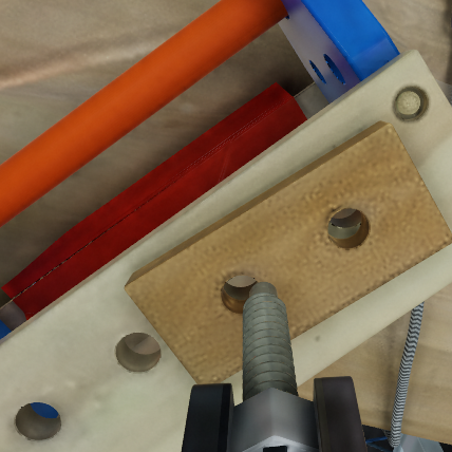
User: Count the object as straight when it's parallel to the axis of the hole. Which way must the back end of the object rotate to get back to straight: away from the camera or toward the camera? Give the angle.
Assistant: Toward the camera, 10°
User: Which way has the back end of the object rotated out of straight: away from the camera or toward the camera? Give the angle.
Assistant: Away from the camera, 10°
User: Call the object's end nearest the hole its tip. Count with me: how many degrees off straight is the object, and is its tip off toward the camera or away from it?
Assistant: 10 degrees, toward the camera.
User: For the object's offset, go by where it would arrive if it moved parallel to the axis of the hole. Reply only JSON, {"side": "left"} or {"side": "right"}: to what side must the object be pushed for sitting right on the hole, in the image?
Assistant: {"side": "left"}
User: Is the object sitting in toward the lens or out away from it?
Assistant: in
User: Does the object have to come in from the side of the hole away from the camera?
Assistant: No
